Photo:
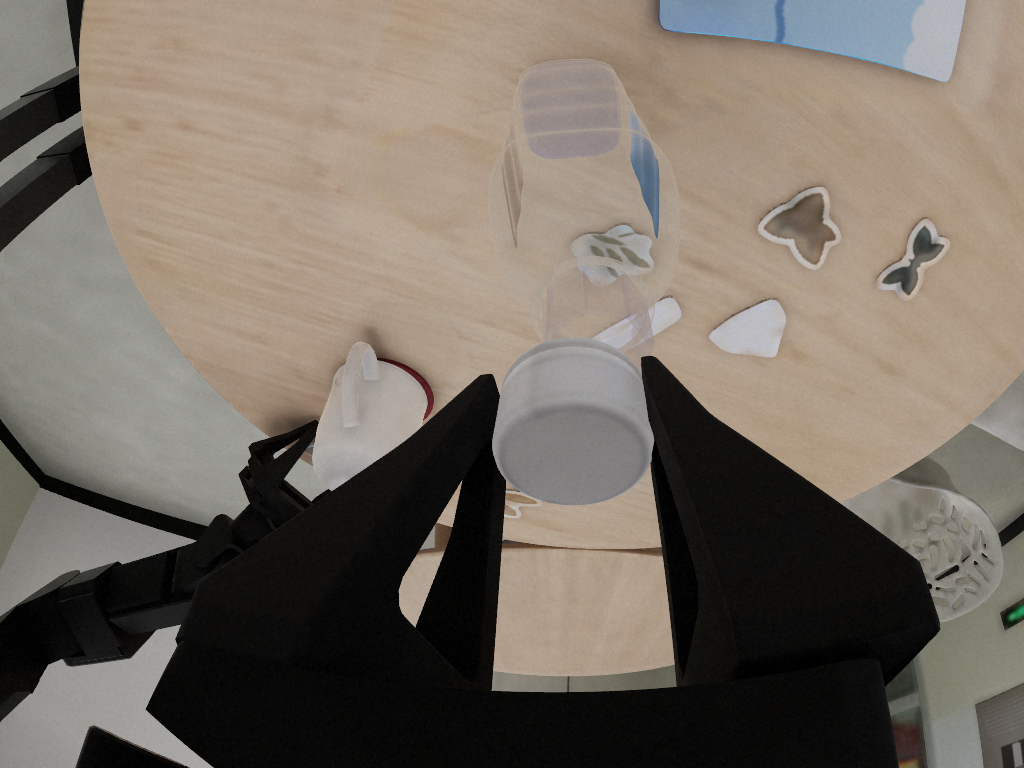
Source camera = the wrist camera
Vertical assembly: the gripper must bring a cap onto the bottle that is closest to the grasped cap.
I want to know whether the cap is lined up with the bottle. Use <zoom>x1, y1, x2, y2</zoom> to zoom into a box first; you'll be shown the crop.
<zoom>450, 280, 710, 540</zoom>
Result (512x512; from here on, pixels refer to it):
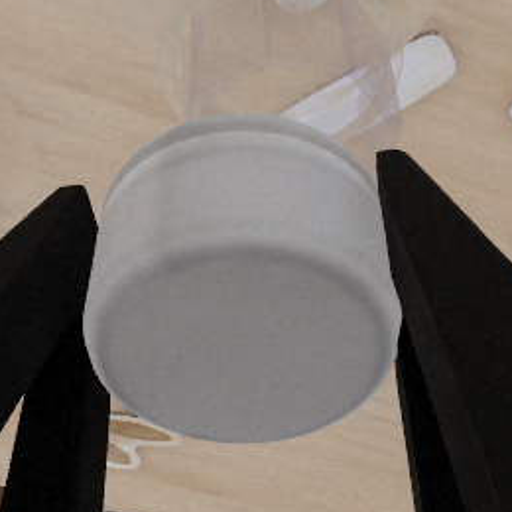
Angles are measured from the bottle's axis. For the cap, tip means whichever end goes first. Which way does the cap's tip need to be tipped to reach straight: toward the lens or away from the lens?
Toward the lens, by 6.9°.
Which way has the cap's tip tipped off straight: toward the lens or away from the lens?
Away from the lens, by 6.9°.
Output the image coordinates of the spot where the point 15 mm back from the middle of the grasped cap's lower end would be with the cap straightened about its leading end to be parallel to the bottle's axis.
(244, 321)
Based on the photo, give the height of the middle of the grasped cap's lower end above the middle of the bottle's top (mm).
7.6 mm
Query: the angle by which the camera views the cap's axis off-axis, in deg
40.4 degrees
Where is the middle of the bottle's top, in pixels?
(289, 146)
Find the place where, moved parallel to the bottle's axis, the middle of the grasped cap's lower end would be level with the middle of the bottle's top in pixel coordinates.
(242, 171)
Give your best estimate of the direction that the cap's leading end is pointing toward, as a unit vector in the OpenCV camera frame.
[0.09, -0.64, 0.76]
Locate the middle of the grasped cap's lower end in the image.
(243, 217)
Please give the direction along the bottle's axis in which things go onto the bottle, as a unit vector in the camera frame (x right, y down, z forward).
[0.07, -0.73, 0.68]
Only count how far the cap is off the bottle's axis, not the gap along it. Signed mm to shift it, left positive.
-5.8 mm
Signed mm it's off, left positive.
5.8 mm
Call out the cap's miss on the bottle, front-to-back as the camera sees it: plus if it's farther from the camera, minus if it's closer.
+3.8 mm
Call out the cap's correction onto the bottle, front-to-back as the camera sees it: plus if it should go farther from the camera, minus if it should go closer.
-3.8 mm
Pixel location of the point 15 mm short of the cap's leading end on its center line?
(243, 310)
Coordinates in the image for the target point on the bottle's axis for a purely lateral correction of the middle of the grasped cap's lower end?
(292, 192)
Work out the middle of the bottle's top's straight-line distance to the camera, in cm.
12.0 cm
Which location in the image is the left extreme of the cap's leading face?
(109, 222)
